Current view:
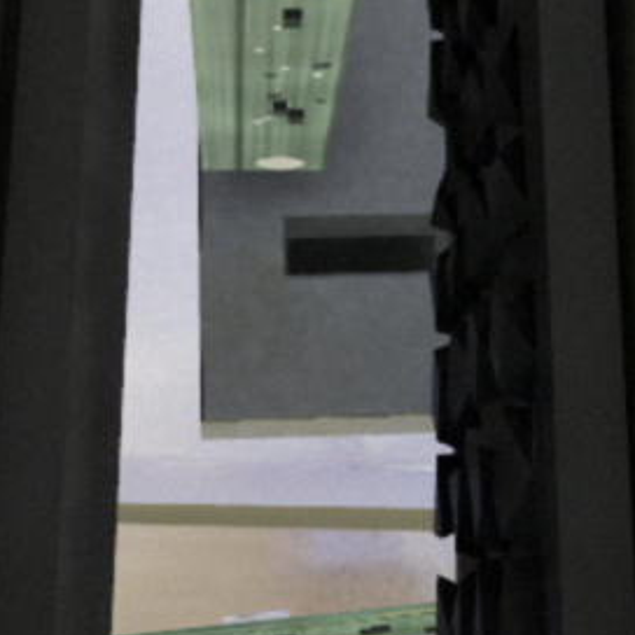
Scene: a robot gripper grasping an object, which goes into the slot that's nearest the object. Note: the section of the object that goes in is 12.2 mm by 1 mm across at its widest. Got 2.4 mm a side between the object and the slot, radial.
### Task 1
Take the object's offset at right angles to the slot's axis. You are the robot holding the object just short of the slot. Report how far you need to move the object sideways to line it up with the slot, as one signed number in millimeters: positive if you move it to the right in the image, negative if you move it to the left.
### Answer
+11 mm
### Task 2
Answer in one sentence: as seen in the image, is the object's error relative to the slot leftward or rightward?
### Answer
Its error is leftward.
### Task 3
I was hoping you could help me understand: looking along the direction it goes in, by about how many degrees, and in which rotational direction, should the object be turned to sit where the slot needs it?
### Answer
2° counterclockwise
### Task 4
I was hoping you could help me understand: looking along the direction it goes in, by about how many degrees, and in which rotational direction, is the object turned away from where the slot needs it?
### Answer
2° clockwise
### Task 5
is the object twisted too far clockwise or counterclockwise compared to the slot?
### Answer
clockwise
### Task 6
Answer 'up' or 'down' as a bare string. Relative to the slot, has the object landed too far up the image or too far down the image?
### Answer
up
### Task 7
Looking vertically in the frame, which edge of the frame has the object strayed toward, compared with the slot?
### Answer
The top edge
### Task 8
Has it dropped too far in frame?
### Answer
No
